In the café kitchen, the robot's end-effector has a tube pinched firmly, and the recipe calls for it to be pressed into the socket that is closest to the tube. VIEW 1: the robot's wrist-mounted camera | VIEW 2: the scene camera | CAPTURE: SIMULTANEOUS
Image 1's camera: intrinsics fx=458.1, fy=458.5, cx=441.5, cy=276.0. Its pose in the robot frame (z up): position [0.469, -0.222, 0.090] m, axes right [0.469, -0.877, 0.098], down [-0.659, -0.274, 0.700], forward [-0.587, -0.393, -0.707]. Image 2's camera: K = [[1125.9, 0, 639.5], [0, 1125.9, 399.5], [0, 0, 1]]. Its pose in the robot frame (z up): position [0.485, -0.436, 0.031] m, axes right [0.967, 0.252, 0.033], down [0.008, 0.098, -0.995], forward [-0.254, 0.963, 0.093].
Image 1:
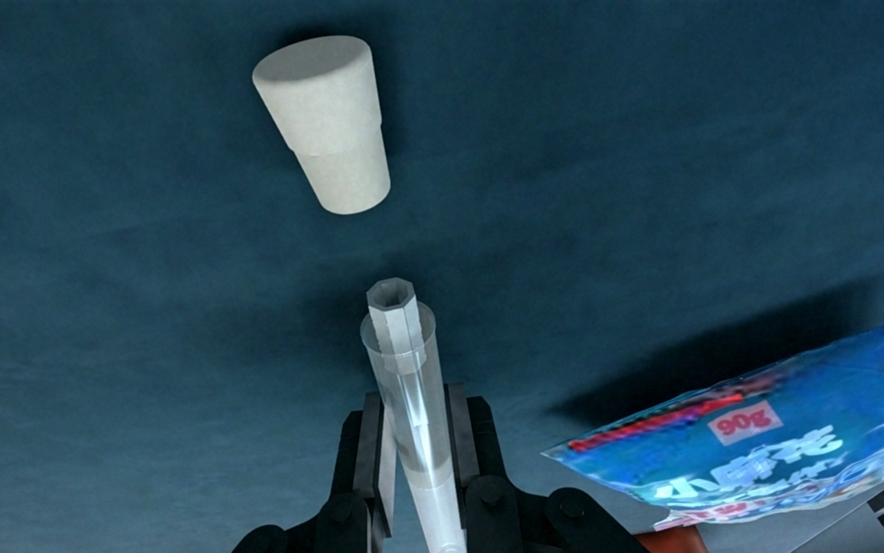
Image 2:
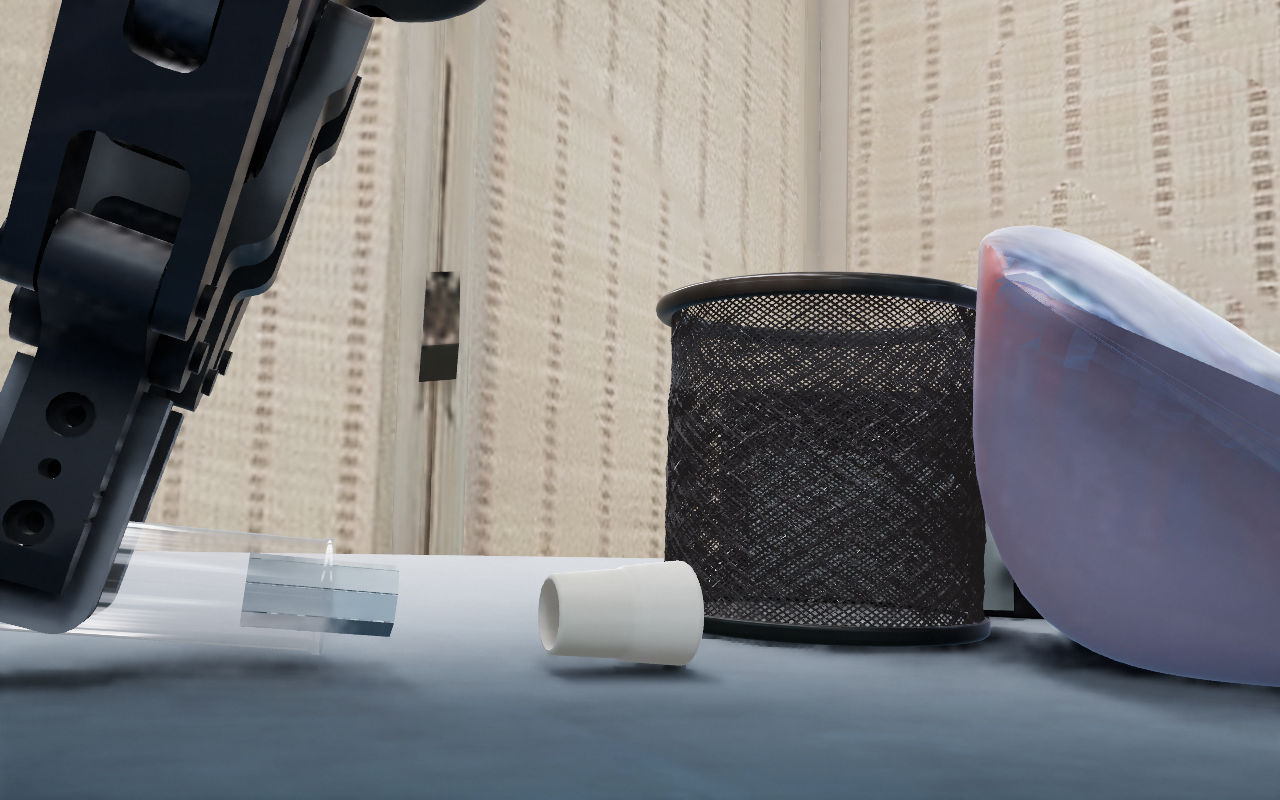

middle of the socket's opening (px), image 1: (356, 193)
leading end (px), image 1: (390, 293)
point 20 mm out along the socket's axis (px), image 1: (379, 262)
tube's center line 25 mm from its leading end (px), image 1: (405, 359)
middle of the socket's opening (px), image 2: (548, 614)
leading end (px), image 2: (393, 601)
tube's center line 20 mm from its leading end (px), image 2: (272, 591)
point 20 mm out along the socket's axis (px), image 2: (439, 615)
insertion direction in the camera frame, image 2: [0.93, 0.06, 0.37]
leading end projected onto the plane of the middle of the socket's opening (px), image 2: (550, 600)
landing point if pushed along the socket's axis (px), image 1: (358, 199)
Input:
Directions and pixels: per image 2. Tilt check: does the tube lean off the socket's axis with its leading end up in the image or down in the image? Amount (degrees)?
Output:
5° down
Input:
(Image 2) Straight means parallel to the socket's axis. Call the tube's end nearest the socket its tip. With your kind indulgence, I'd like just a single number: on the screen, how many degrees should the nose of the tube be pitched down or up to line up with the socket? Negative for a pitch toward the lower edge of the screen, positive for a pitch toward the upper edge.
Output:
+5°
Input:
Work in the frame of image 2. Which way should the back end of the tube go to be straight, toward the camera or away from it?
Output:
Toward the camera, by 3°.
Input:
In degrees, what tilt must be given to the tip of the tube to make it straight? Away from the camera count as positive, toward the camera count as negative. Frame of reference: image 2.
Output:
+3°
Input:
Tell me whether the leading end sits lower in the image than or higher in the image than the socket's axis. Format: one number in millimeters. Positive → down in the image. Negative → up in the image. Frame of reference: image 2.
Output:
-2.5
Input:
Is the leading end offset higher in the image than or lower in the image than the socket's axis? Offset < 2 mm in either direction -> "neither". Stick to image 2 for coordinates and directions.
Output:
higher
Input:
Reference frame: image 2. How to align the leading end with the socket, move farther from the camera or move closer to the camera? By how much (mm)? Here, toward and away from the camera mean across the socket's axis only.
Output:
0.9 mm farther
